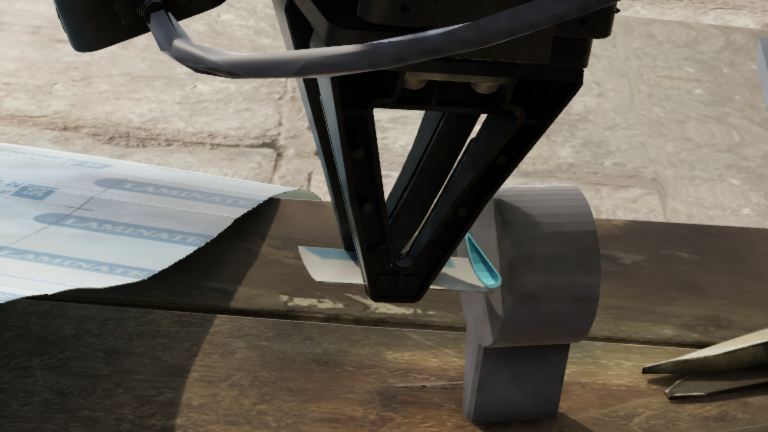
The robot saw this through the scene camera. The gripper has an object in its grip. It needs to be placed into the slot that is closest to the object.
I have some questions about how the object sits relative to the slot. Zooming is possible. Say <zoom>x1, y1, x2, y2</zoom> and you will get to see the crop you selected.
<zoom>250, 82, 600, 432</zoom>
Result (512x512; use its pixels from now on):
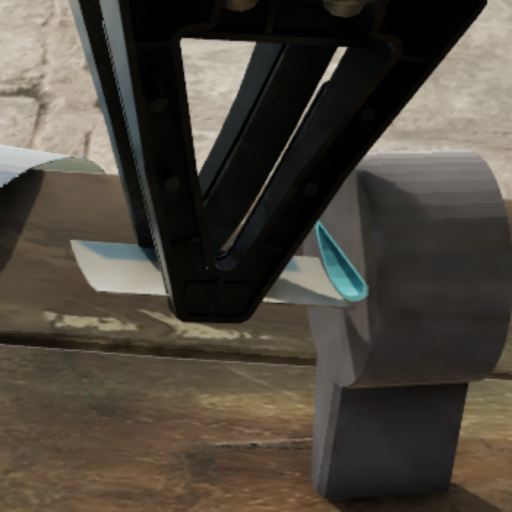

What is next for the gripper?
Swing the object's rear end 6° toward the bottom of the picture and 3° further from the camera, pivoting on its leading end. Shift the object 3 mm toward the top of the picture and 7 mm further from the camera. Then push it straight in.

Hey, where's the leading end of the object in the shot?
[335, 286]

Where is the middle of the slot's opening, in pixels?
[339, 270]

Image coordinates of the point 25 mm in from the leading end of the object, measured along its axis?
[211, 278]

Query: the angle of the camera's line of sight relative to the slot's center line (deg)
71°

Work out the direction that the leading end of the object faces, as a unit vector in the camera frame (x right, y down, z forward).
[0.94, 0.07, 0.32]

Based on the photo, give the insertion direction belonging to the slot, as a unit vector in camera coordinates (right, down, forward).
[0.96, -0.03, 0.28]

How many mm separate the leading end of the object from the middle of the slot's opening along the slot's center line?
3 mm

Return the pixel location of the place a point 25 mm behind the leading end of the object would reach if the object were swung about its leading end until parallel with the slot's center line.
[209, 291]

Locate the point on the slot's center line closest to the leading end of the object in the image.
[323, 271]

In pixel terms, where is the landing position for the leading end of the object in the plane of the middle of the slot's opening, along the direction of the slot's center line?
[351, 285]
